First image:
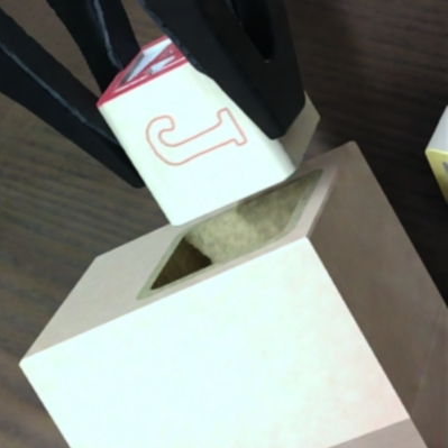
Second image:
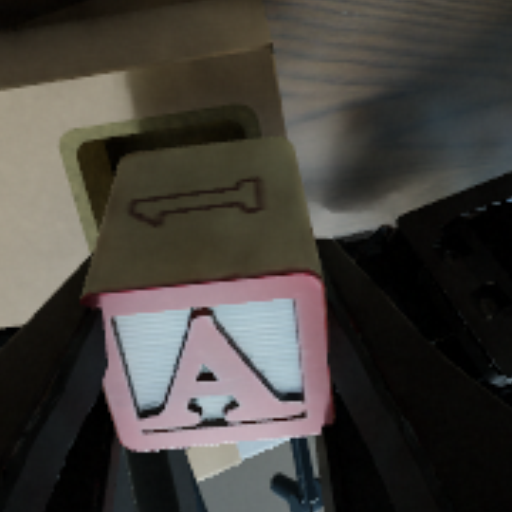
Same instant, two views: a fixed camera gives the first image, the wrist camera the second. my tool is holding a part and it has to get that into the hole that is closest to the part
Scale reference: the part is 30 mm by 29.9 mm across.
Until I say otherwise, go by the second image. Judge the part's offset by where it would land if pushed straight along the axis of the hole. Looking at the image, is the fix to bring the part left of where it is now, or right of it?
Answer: The fix is to bring it left.
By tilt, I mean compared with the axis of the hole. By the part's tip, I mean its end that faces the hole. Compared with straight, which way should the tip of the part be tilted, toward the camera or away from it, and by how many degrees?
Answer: Away from the camera, 4°
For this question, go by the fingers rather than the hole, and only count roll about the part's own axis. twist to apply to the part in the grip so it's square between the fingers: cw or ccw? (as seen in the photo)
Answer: cw
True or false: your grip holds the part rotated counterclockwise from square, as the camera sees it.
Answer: True
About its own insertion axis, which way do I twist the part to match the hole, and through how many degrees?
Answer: Counterclockwise, through 2 degrees.
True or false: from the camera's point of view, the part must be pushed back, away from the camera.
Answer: True
